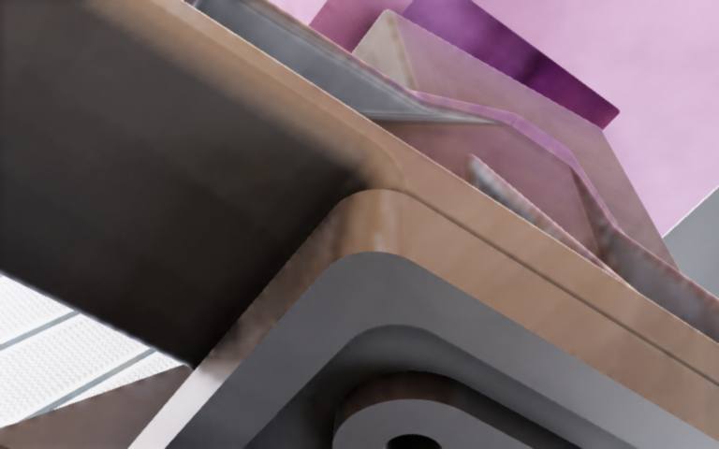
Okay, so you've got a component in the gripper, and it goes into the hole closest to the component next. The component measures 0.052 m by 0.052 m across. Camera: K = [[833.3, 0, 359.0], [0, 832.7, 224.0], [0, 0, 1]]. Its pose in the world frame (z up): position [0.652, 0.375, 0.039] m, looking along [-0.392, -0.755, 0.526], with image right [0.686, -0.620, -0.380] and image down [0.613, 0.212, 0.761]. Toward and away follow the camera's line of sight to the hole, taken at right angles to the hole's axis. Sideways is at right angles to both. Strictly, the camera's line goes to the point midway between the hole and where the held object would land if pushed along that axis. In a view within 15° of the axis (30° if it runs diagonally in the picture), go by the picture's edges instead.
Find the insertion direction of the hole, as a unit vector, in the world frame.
[-0.83, -0.55, 0.00]

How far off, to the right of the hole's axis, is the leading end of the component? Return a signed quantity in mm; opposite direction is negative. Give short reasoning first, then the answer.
Leading end at [414, 170], hole at [443, 152]
Gap along the axis ≈ 5.6 mm
Pushed straight in, it lands at [406, 154]
Its miss has a component of 34.1 px left
Scale that way ≈ 5.08 px/mm
Offset = 34.1 / 5.08 = 6.7 mm
=> -6.7

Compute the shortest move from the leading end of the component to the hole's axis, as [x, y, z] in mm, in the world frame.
[4.1, -6.2, -2.3]

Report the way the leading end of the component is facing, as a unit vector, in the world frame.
[-0.81, -0.58, -0.12]

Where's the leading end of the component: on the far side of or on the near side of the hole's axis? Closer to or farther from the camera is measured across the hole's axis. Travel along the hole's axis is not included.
Near side

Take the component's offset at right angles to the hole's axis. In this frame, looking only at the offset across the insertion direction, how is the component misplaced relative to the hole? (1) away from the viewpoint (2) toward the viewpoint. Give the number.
2

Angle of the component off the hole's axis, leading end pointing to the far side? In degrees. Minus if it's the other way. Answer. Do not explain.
-3

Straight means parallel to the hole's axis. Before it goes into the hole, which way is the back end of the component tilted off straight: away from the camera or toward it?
The back end is tilted 3° away from the camera.

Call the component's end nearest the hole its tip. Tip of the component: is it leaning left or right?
Right.

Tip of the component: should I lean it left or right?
Left.

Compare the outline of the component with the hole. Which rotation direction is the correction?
Clockwise

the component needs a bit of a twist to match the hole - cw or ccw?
cw

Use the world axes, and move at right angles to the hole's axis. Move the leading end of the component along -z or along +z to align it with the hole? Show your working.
Move right ≈ 6.7 mm, along [0.37, -0.56, -0.74]
Move to the far side ≈ 4.0 mm, along [0.41, -0.61, 0.68]
z: 6.7 × -0.74 + 4.0 × 0.68 = -2.2 mm
=> -z

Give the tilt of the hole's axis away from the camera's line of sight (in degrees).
40°

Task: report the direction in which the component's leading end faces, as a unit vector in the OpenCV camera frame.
[-0.15, -0.71, 0.69]

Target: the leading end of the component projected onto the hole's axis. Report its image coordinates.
[452, 168]
